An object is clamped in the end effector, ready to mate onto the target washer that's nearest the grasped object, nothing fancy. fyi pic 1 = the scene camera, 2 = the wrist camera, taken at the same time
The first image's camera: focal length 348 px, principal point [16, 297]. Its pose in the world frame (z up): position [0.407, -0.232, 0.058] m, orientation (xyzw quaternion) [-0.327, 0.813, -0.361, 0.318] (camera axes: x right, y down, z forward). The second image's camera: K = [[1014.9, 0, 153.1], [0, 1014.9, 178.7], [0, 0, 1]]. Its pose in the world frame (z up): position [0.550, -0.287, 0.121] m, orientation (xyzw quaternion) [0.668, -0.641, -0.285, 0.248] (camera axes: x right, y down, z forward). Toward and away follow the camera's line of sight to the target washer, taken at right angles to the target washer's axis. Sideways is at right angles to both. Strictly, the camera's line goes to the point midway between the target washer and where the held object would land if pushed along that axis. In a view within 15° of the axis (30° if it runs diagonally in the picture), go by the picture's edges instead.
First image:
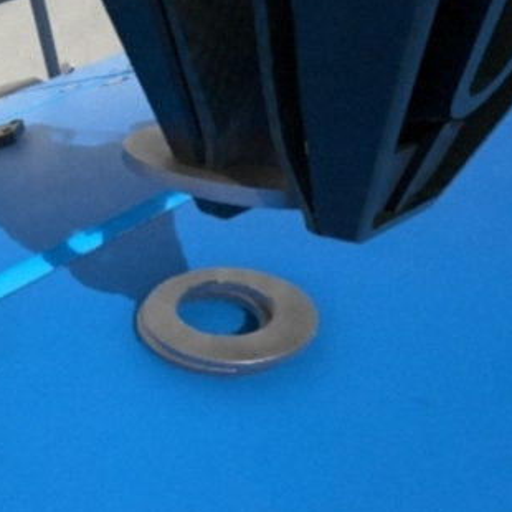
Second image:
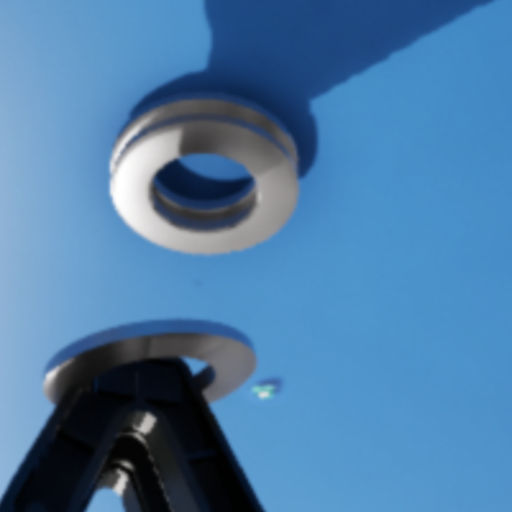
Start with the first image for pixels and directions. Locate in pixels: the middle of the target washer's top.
[221, 305]
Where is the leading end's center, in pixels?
[229, 167]
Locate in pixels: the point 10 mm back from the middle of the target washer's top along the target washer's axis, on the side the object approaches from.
[223, 263]
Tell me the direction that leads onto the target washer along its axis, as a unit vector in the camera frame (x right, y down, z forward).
[0.28, 0.80, 0.54]
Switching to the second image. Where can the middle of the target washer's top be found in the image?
[204, 195]
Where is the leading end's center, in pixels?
[149, 364]
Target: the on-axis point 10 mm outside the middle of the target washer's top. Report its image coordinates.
[202, 241]
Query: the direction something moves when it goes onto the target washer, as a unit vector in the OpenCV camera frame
[0.06, -0.70, 0.71]
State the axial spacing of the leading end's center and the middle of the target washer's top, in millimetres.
30.7 mm
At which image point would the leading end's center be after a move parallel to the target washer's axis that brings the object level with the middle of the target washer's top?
[161, 207]
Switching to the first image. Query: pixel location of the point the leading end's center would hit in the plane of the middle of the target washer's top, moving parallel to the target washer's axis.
[221, 330]
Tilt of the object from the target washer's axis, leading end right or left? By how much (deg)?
Left, 17 deg
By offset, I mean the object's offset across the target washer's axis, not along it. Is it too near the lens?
Yes
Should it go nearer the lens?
No
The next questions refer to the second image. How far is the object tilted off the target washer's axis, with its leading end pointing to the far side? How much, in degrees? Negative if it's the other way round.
-13
